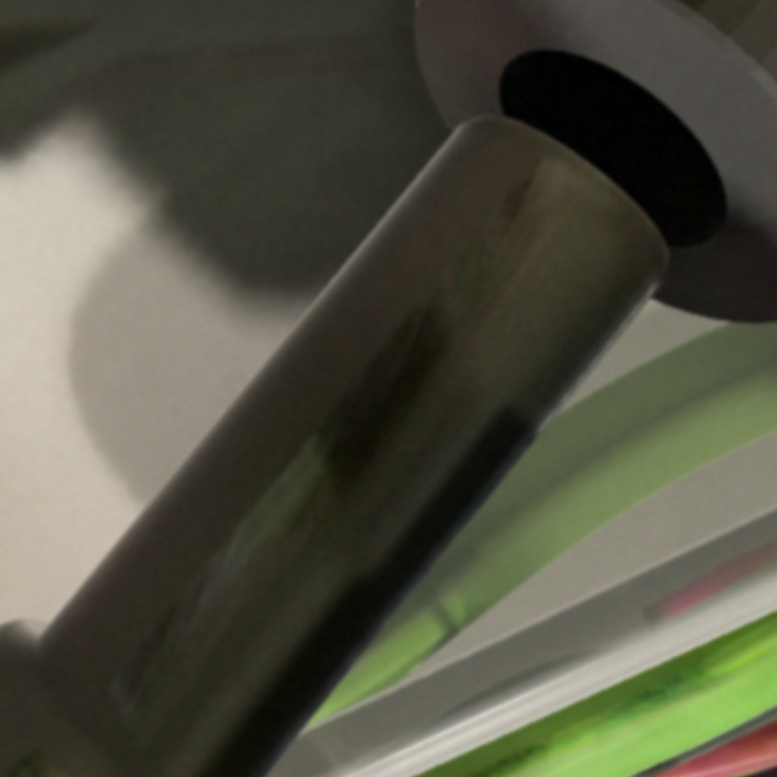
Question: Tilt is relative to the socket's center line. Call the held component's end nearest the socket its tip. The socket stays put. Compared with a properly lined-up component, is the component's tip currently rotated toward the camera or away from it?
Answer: The tip is rotated 11° toward the camera.
